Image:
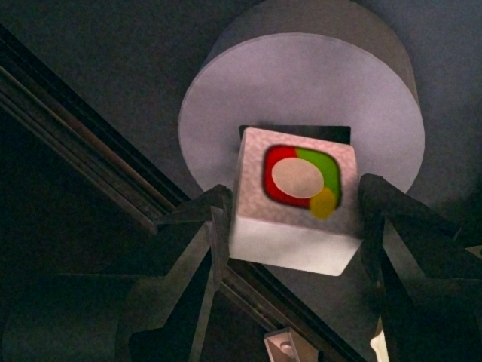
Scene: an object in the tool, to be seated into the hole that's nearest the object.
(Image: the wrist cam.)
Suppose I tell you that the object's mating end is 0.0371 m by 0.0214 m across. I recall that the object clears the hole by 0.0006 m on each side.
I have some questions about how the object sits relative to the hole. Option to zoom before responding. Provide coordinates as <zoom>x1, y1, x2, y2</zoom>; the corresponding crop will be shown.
<zoom>150, 60, 380, 290</zoom>
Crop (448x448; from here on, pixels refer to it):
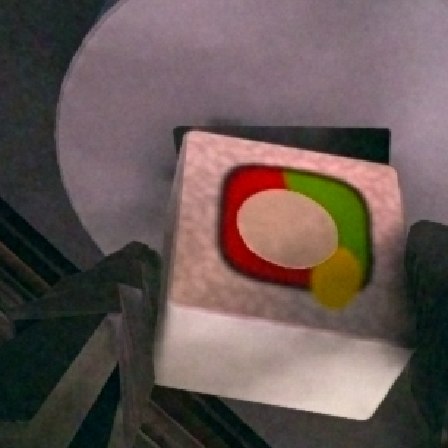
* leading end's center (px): (278, 187)
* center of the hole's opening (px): (281, 178)
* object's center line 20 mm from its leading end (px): (275, 276)
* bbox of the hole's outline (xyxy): [172, 125, 391, 230]
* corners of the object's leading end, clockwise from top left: (185, 125), (399, 164), (360, 241), (167, 207)
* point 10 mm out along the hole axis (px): (274, 212)
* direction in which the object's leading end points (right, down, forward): [0.09, -0.75, 0.65]
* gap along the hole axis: 5.7 mm
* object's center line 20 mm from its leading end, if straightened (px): (264, 262)
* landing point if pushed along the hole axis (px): (281, 168)
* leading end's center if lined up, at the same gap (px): (277, 197)

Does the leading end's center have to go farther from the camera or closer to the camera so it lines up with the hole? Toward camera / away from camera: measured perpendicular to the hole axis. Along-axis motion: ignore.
farther

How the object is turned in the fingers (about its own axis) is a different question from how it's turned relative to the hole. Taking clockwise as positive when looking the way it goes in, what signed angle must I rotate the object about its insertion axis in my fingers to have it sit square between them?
-14°

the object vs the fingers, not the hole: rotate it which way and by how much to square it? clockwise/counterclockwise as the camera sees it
counterclockwise, 14°

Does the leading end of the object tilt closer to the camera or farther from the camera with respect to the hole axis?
closer

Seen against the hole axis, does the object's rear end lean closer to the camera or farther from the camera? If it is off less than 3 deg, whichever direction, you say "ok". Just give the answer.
farther

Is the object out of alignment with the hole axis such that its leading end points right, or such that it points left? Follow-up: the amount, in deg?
6 deg left

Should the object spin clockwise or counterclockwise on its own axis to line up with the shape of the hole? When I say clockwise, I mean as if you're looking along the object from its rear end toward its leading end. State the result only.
counterclockwise
